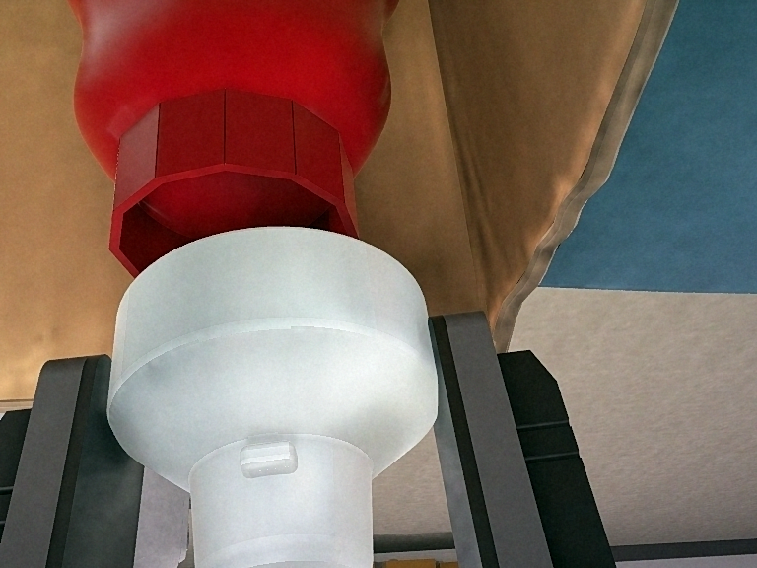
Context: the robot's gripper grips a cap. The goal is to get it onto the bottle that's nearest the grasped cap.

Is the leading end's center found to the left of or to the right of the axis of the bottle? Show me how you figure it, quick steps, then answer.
Leading end at (275, 327), bottle at (235, 244)
Gap along the axis ≈ 14.0 mm
Pushed straight on, it lands at (272, 243)
Its miss has a component of 37.0 px to the right
Scale that way ≈ 6.96 px/mm
Offset = 37.0 / 6.96 = 5.3 mm
Answer: right
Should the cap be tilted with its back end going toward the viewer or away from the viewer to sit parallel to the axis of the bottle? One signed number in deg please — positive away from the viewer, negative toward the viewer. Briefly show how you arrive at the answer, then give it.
If it were straight, the cap would be seen about 61° from end-on
It's seen about 54° from end-on
Its back end leans 61 - 54 = 7° toward the viewer, so its leading end points away from the viewer
Answer: 7
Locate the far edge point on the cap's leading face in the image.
(274, 404)
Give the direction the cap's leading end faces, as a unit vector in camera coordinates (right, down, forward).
[-0.11, -0.78, 0.61]
